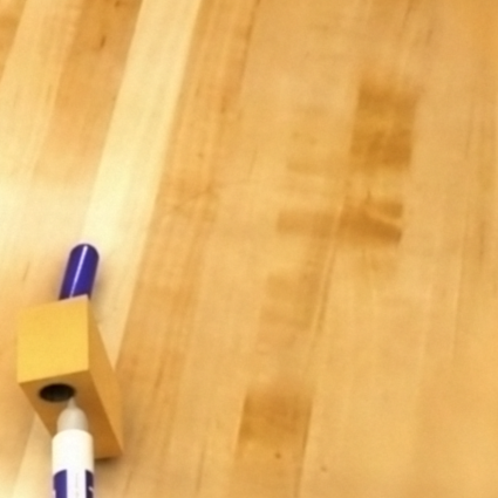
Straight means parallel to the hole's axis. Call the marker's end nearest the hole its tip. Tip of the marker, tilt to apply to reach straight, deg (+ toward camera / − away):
5°

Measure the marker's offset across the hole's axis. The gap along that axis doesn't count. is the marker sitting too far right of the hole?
yes
